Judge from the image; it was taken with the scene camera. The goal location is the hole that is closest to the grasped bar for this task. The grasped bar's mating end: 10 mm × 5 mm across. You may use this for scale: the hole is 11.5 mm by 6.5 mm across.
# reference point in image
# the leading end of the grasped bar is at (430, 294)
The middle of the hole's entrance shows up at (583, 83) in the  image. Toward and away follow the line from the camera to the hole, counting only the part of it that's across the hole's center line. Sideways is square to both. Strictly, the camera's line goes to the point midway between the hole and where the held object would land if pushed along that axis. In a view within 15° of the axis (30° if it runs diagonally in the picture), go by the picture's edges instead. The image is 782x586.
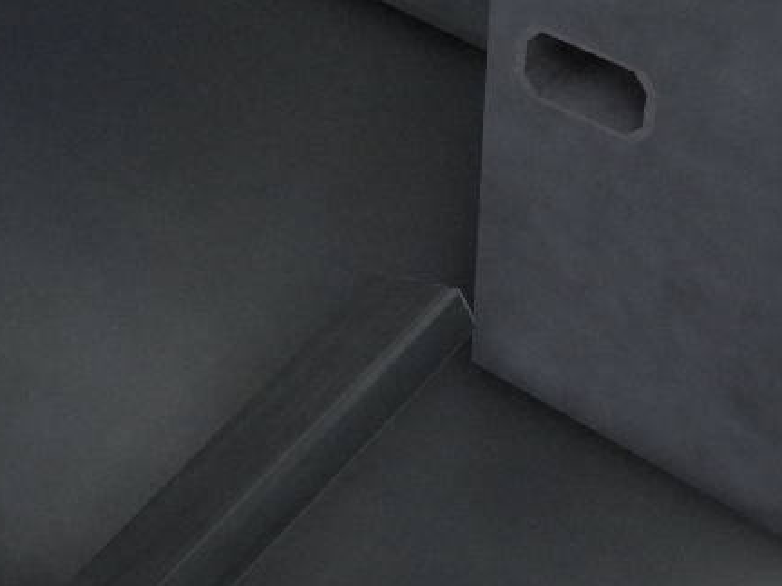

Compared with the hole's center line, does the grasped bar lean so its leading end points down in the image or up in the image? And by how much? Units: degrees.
3 deg up
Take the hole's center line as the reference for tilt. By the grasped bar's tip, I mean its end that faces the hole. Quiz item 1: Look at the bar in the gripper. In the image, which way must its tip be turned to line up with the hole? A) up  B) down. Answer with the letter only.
B
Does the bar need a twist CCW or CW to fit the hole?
It needs a 25° twist CW.
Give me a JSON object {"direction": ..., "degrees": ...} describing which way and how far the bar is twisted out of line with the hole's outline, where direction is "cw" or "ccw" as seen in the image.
{"direction": "ccw", "degrees": 25}
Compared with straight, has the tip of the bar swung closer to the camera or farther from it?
closer
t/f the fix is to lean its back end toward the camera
true
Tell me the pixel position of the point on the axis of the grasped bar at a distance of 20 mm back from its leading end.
(259, 471)
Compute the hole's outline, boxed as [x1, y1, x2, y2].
[524, 34, 646, 132]
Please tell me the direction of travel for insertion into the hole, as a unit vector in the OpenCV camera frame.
[0.68, -0.58, 0.44]
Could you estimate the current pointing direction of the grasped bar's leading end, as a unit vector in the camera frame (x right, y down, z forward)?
[0.67, -0.66, 0.34]
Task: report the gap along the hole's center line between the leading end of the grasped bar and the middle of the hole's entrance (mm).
24
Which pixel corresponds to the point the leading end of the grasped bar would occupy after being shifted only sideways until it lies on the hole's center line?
(402, 244)
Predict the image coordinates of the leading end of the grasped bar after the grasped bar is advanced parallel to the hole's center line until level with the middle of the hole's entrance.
(608, 131)
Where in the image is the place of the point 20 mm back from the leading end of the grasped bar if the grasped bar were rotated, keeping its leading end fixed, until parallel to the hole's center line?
(258, 452)
